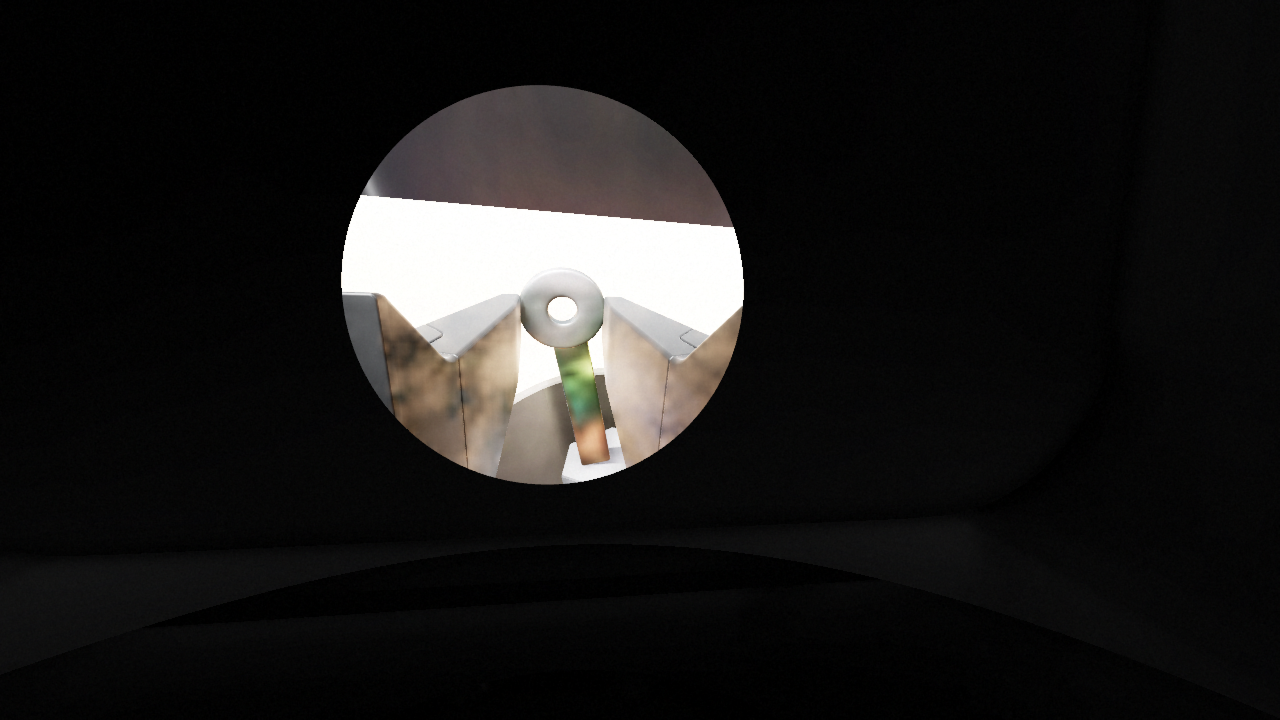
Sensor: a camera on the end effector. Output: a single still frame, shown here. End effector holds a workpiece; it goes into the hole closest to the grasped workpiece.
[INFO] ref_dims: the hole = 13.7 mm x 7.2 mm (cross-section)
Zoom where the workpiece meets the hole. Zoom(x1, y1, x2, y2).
zoom(530, 360, 700, 530)
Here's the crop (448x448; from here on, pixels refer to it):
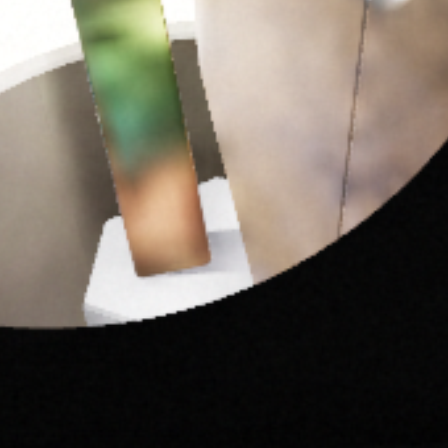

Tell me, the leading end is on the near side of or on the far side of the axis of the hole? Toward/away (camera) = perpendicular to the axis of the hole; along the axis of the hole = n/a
near side

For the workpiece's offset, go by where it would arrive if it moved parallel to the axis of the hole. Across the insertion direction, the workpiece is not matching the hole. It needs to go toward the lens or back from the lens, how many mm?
Back from the lens, 3 mm.

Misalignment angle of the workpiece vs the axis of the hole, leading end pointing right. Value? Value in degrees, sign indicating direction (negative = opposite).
1

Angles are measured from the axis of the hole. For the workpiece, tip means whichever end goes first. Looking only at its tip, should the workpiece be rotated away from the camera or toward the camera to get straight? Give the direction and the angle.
Toward the camera, 3°

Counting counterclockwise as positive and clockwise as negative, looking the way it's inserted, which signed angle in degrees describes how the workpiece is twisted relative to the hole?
10°

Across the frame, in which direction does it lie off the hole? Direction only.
left

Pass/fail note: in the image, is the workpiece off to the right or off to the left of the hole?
Off to the left

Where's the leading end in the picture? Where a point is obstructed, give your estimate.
(174, 270)

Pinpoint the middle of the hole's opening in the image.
(206, 251)

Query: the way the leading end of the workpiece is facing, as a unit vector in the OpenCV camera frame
[0.13, 0.86, 0.49]

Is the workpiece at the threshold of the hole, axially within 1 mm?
yes

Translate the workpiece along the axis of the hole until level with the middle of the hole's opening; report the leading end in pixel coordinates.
(175, 274)

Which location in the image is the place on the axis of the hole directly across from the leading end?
(205, 248)
